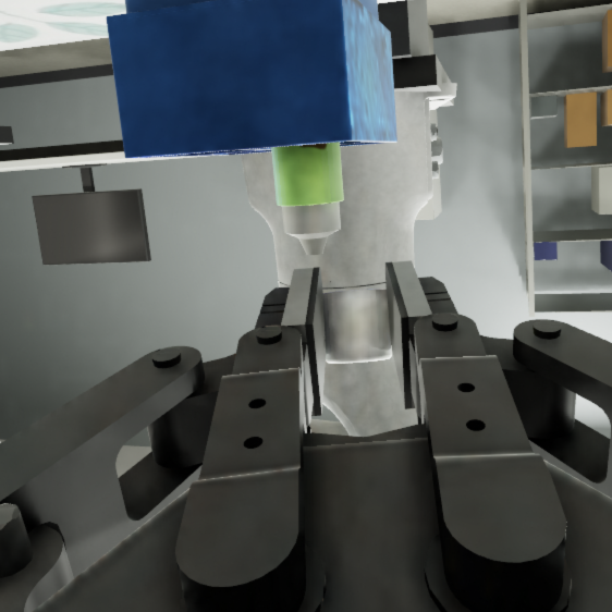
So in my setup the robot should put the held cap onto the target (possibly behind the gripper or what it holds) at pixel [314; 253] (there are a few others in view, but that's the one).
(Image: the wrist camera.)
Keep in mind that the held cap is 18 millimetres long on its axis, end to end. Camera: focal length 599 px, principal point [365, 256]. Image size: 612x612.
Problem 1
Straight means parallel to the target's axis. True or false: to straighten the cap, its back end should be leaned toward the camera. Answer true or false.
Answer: false

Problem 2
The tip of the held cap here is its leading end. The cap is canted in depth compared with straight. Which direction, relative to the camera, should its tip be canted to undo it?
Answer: Toward the camera

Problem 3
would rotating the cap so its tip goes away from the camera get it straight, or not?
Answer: no

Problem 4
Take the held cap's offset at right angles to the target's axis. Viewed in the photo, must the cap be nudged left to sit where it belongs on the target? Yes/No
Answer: Yes

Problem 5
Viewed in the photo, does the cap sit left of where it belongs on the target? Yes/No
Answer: No

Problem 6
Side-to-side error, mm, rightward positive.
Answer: 10 mm
